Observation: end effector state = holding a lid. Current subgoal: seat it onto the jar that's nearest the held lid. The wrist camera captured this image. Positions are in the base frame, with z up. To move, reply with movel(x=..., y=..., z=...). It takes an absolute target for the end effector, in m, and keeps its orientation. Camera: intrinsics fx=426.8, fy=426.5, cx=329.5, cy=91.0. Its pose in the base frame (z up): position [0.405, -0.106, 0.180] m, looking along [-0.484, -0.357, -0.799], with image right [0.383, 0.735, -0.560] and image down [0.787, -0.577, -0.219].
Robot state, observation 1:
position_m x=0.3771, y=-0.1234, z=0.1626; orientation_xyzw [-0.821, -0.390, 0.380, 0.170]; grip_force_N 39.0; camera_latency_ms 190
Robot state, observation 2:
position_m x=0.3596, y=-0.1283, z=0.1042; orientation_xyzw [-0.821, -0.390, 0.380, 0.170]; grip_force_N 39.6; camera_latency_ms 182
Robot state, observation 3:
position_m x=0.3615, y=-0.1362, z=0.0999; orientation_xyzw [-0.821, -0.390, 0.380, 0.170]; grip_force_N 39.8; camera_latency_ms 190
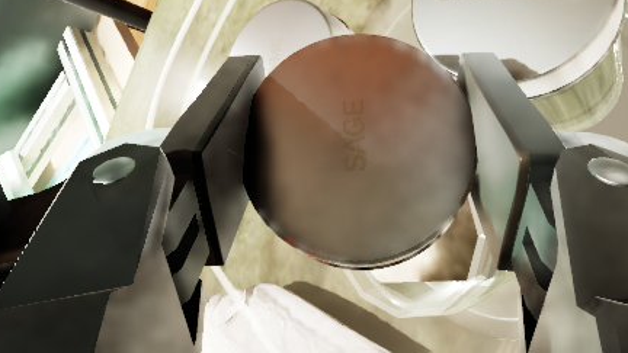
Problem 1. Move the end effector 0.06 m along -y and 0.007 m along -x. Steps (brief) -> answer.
Now at x=0.3615, y=-0.1362, z=0.0999
Move by x=-0.0070, y=-0.0600, z=0.0000
x: 0.3615 - 0.0070 = 0.3545
y: -0.1362 - 0.0600 = -0.1962
z: 0.0999 + 0.0000 = 0.0999
So: movel(x=0.3545, y=-0.1962, z=0.0999)
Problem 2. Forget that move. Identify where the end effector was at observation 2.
x=0.3596, y=-0.1283, z=0.1042
